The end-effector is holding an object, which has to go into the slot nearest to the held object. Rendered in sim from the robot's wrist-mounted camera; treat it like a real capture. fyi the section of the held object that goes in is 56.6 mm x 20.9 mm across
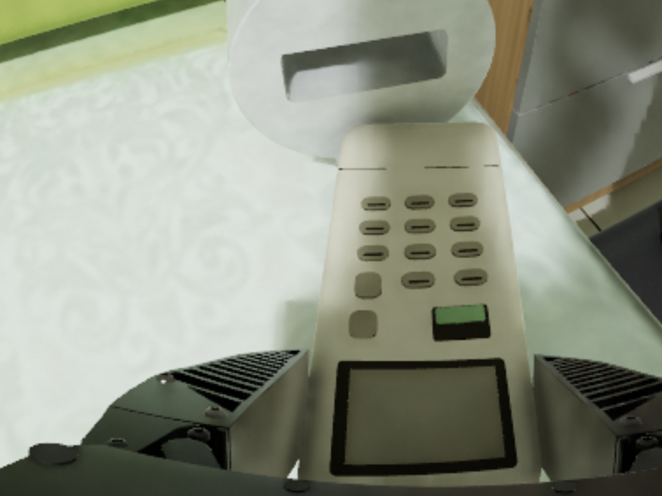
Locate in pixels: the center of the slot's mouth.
(366, 67)
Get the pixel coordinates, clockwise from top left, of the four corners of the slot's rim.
(278, 55), (448, 28), (446, 76), (287, 104)
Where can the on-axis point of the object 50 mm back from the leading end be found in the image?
(420, 240)
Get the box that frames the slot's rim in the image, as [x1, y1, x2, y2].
[278, 28, 448, 104]
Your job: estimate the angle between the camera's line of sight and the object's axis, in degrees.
40°
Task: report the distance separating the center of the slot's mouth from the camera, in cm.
21.7 cm
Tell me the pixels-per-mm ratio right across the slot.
2.9
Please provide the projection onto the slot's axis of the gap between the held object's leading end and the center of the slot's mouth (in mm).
7 mm
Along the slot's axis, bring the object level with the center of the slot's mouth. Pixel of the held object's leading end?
(414, 127)
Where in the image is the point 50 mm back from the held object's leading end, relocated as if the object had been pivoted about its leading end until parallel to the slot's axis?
(459, 248)
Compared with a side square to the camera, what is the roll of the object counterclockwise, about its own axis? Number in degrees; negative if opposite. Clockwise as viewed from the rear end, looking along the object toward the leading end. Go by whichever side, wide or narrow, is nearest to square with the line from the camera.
+2
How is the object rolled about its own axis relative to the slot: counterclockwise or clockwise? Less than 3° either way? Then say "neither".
neither
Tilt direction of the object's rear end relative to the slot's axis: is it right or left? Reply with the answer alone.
left
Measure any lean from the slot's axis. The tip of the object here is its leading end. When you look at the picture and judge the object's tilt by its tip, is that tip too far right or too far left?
The tip is too far right.
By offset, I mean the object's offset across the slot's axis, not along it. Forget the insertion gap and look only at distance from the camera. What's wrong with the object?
Too far from the camera.
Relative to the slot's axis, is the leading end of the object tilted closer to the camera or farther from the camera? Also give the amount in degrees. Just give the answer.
farther, 11°
